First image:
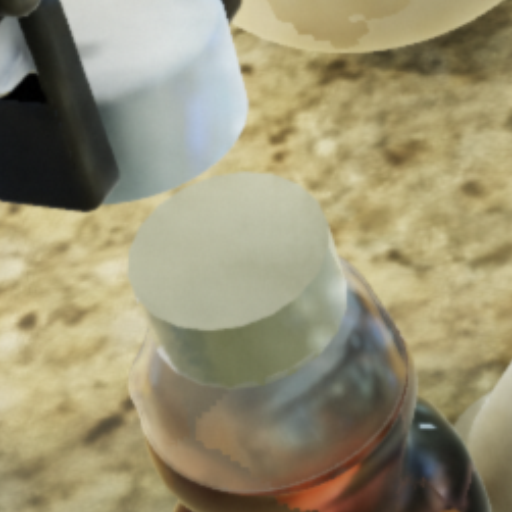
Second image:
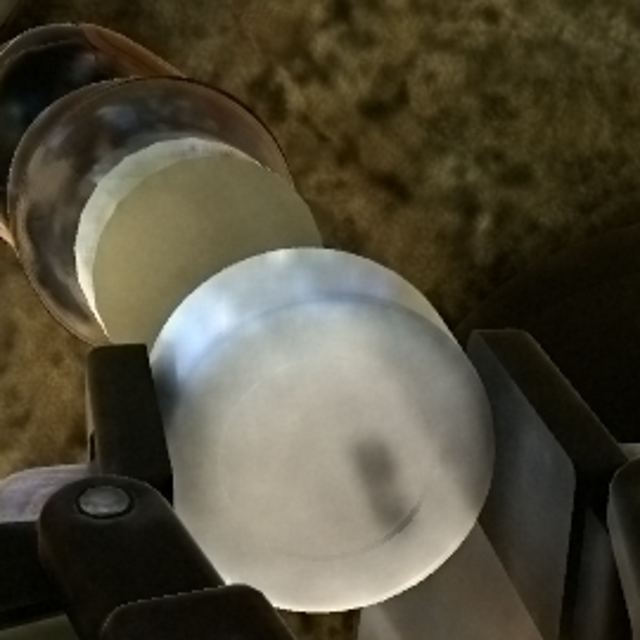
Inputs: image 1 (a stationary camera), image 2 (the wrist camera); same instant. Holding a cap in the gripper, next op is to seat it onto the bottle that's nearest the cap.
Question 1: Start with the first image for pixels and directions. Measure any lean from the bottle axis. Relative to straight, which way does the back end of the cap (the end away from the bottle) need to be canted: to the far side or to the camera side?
Camera side

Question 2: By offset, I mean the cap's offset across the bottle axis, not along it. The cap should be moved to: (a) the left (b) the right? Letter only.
b

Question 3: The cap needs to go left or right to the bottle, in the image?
Right

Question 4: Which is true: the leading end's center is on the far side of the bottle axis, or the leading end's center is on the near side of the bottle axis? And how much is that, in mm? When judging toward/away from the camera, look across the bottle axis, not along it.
2.7 mm to the far side
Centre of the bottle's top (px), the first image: (226, 248)
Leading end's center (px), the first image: (122, 124)
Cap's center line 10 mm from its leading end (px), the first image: (110, 75)
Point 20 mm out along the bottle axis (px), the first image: (199, 169)
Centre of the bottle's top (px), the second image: (208, 273)
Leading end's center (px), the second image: (301, 403)
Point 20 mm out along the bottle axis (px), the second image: (245, 311)
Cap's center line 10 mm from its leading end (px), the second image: (314, 431)
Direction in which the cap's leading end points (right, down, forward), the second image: [-0.02, -0.24, 0.97]
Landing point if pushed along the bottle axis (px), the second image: (233, 328)
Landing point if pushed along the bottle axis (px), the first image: (172, 256)

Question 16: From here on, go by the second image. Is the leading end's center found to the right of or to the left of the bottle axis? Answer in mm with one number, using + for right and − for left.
4.0

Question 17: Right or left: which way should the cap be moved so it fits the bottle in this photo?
left
